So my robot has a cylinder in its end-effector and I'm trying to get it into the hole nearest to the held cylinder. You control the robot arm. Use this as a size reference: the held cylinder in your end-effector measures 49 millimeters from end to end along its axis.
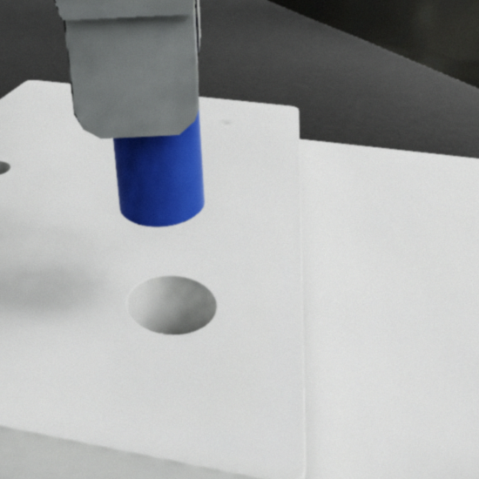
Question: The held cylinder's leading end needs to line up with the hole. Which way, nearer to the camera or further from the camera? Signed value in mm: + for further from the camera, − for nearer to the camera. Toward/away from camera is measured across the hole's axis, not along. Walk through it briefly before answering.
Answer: Bottom at (162, 205), hole at (171, 302)
Gap along the axis ≈ 18.9 mm
Pushed straight in, it lands at (158, 293)
Its miss has a component of 8.4 px further from the camera
Scale that way ≈ 3.4 px/mm
Offset = 8.4 / 3.4 = 2.5 mm
Final answer: -2.5

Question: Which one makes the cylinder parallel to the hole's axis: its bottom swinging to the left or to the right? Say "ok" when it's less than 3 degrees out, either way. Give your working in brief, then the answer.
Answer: Bottom at (162, 205)
10 mm back along its center line: (158, 156)
If it were straight, that would be at (164, 156)
The difference has a component of 5.8 px to the left
At about 5.48 px/mm, that's 5.8 / 5.48 = 1.1 mm
Its top leans asin(1.1 / 10) = 6° that way, so its bottom points to the right
Final answer: left

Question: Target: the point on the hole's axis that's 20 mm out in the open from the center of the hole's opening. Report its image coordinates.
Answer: (176, 207)

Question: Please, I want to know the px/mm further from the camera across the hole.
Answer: 3.5

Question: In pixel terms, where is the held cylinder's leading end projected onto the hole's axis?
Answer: (175, 213)
